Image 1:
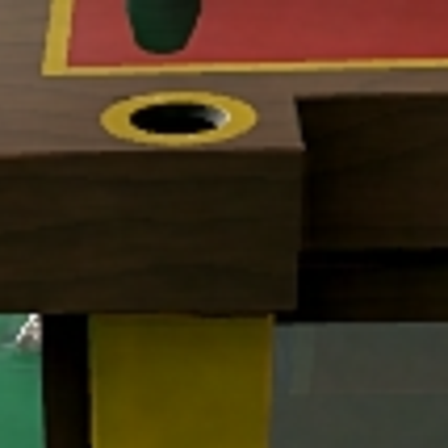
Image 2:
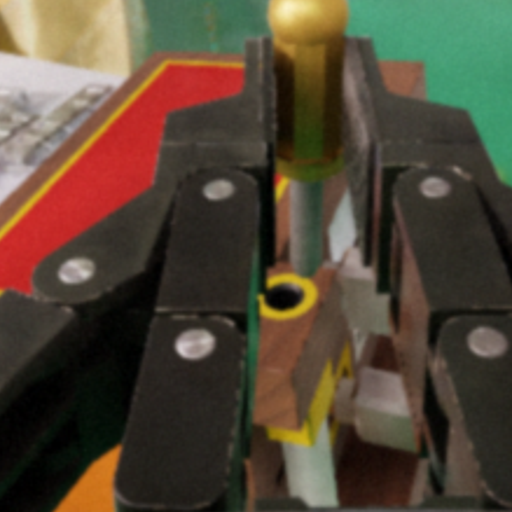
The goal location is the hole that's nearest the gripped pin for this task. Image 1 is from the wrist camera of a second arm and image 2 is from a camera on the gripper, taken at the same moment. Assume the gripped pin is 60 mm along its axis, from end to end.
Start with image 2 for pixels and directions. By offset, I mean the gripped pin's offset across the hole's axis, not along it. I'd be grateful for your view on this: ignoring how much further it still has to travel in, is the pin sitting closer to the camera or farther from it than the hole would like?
closer
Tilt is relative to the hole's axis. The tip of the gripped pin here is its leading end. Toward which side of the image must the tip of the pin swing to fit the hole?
Right
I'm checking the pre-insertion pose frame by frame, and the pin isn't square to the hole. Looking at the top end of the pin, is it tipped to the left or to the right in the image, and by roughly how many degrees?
To the right, about 7°
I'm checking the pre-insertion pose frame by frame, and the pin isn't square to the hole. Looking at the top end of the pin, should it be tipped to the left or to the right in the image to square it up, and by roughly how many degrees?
To the left, about 7°
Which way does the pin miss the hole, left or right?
right
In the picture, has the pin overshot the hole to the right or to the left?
It has overshot to the right.
